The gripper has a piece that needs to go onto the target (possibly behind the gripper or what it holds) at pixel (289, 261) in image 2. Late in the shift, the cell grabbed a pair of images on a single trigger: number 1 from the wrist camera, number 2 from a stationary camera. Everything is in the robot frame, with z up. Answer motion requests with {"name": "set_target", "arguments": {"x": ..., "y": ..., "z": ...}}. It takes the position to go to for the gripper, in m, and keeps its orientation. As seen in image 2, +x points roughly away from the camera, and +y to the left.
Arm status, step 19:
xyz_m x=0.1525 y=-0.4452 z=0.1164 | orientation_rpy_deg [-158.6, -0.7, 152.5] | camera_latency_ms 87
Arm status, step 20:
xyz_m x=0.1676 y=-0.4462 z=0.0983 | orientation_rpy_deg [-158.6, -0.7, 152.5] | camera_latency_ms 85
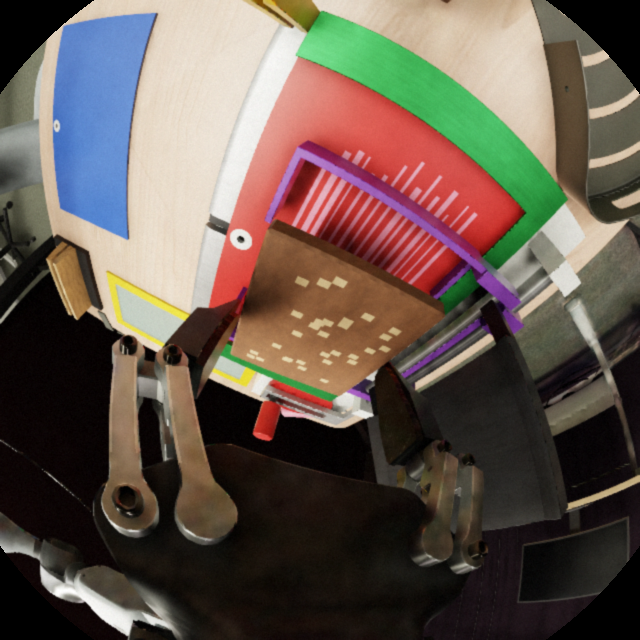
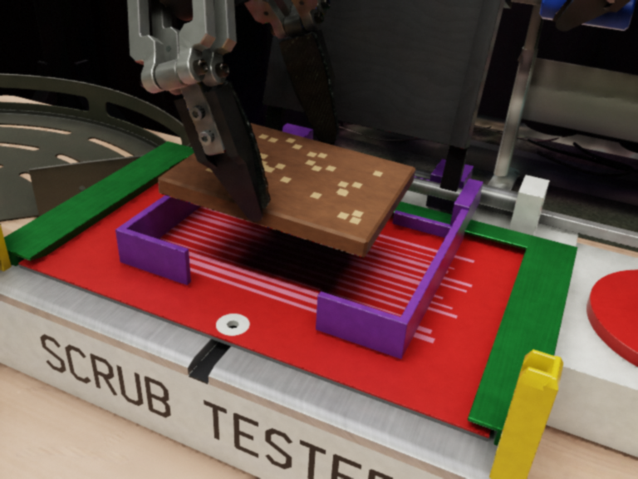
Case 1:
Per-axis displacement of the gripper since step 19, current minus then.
x=0.0151 y=-0.0010 z=-0.0181
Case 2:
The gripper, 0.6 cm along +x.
{"name": "set_target", "arguments": {"x": 0.1736, "y": -0.4462, "z": 0.0983}}
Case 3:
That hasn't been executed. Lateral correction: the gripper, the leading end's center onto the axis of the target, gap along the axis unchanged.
{"name": "set_target", "arguments": {"x": 0.1616, "y": -0.4451, "z": 0.0983}}
